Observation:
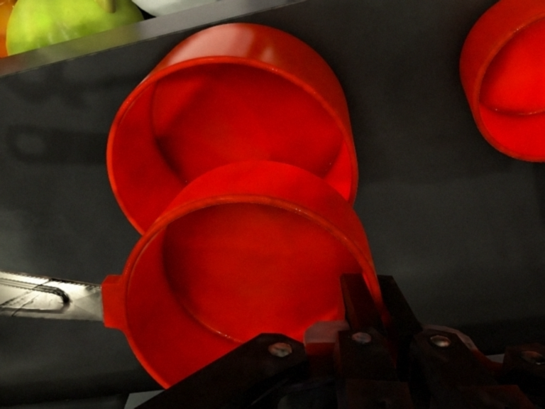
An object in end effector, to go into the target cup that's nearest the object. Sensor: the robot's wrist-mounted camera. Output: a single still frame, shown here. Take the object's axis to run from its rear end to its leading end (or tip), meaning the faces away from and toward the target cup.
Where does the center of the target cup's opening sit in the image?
[230, 180]
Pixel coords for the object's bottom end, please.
[262, 260]
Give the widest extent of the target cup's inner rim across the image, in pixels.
241
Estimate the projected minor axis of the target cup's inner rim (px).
204
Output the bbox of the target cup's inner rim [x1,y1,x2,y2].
[113, 65, 350, 272]
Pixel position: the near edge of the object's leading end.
[286, 162]
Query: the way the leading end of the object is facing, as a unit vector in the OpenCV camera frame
[0.09, -0.38, 0.92]
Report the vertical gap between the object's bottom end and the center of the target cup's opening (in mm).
23
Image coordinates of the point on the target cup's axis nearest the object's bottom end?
[219, 217]
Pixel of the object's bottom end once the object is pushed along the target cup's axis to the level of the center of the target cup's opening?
[268, 220]
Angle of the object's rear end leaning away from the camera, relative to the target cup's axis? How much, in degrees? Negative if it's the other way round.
-10
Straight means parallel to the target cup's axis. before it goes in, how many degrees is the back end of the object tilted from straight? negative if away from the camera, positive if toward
+10°
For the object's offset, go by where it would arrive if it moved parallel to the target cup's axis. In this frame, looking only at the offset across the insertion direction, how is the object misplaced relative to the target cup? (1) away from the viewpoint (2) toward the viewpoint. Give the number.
1
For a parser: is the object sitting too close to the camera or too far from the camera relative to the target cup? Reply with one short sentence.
It is too far from the camera.
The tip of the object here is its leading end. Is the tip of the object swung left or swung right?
It's swung right.
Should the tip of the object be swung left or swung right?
It should be swung left.
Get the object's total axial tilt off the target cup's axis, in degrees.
11
